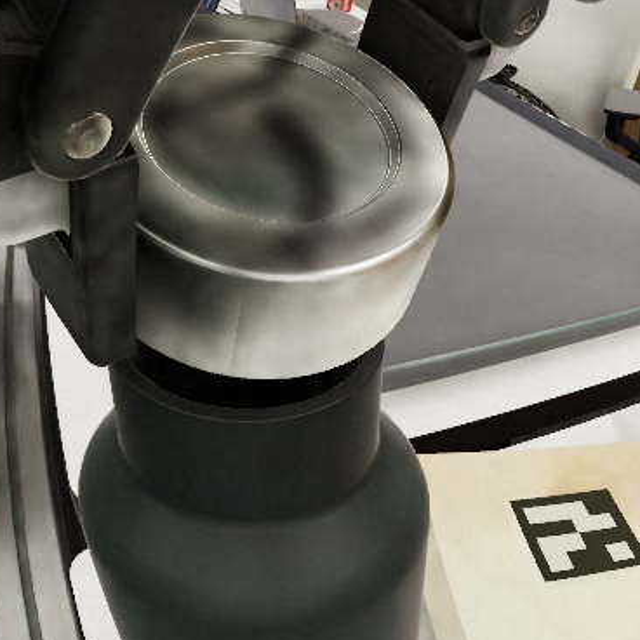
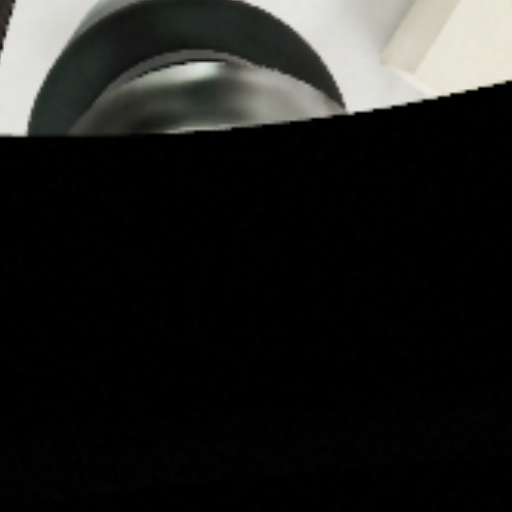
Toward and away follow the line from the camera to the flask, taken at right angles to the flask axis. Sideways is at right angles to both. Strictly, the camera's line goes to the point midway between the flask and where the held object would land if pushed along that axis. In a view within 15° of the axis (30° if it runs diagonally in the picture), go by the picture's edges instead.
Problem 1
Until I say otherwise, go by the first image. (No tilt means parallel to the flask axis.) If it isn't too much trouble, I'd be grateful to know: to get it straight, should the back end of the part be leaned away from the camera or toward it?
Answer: Away
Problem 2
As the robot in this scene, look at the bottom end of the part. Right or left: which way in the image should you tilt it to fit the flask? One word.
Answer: right
